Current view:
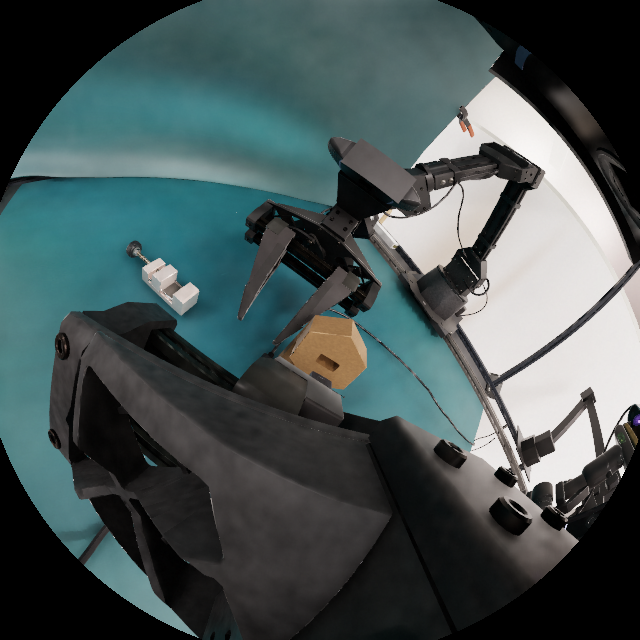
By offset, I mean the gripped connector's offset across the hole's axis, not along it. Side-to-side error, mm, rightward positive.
-3.3 mm

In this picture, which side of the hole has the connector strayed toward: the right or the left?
It has strayed toward the left.

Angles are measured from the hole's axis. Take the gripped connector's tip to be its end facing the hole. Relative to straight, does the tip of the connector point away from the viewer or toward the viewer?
away
